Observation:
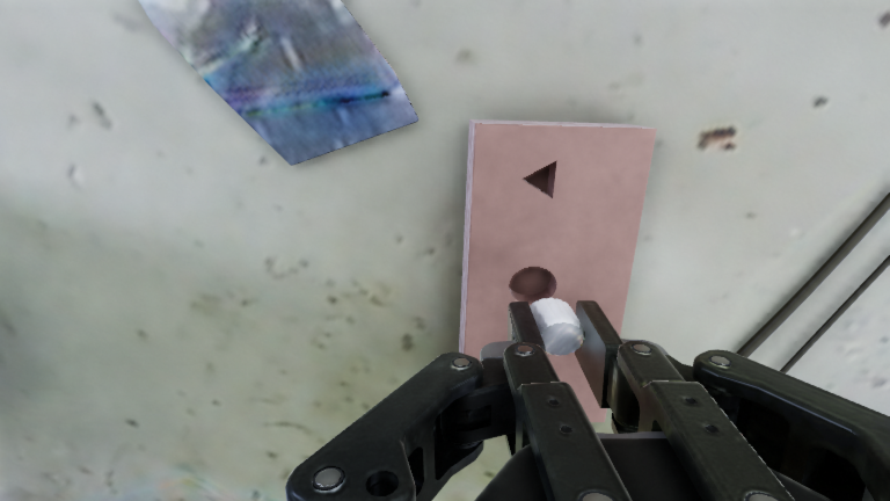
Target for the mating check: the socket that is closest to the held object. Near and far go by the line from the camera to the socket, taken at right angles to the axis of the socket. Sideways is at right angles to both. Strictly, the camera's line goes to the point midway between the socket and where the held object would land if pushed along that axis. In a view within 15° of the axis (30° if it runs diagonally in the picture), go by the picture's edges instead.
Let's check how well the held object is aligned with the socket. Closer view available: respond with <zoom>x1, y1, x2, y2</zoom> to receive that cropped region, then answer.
<zoom>470, 250, 590, 370</zoom>
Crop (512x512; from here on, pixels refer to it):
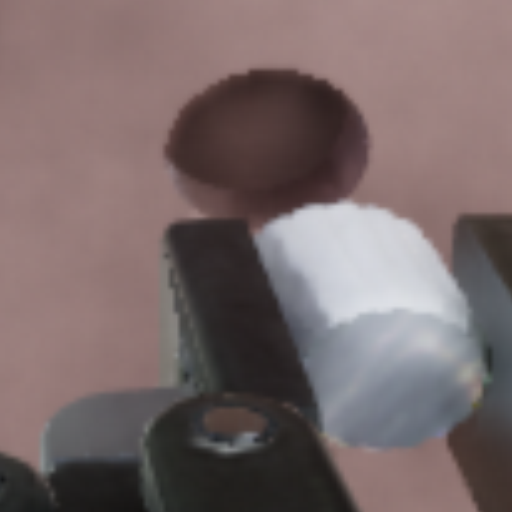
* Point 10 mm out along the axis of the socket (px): [290, 194]
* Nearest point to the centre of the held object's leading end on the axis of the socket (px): [328, 267]
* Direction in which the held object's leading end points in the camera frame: [-0.05, -0.33, 0.94]
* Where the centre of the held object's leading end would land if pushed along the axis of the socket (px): [272, 168]
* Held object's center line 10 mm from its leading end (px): [366, 341]
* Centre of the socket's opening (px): [267, 151]
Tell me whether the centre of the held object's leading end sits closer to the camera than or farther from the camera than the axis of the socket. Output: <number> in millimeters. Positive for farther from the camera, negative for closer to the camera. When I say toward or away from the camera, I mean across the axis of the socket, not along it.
1.9
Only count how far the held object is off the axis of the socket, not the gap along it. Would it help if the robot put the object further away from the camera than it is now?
No
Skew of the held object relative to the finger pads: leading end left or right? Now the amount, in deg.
4° left
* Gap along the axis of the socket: 25.0 mm
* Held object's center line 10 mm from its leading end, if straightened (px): [363, 342]
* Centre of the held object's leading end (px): [334, 285]
